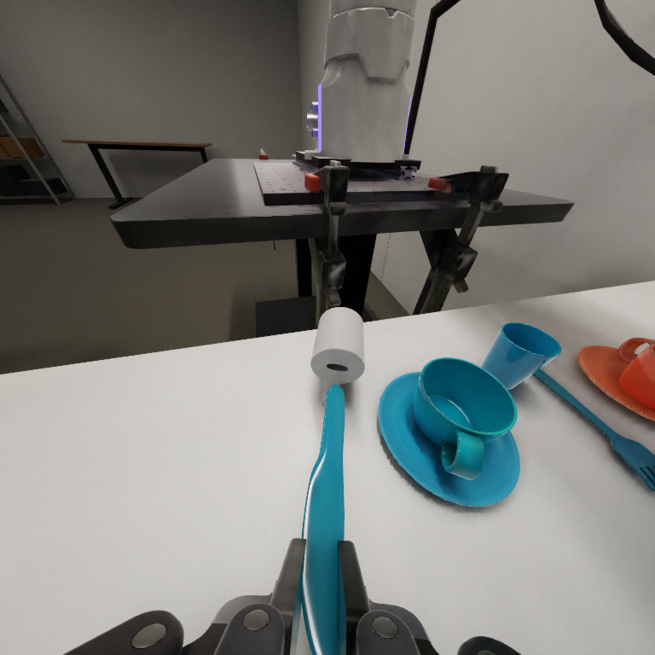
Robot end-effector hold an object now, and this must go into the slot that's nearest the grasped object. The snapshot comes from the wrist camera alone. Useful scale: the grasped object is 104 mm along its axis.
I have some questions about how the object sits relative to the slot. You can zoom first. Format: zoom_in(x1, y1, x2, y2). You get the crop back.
zoom_in(270, 350, 400, 480)
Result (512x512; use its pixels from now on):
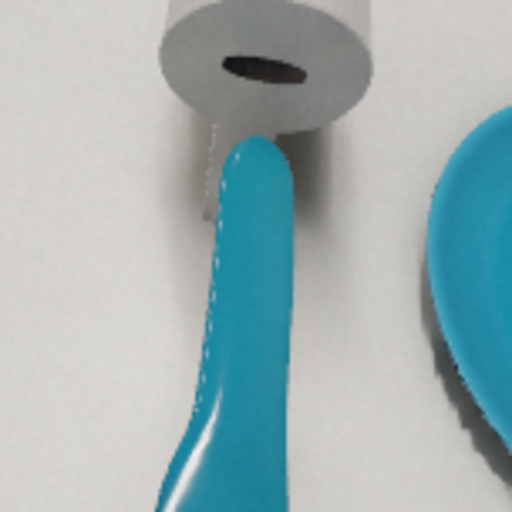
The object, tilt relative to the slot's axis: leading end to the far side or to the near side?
far side
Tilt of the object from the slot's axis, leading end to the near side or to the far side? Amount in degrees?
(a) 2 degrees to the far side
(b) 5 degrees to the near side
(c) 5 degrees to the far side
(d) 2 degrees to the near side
c
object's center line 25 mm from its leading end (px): [250, 276]
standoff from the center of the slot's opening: 11 mm
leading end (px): [259, 139]
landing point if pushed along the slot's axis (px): [263, 89]
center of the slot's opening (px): [264, 70]
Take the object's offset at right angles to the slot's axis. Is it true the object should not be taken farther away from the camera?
Yes
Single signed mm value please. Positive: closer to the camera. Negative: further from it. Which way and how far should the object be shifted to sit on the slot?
5
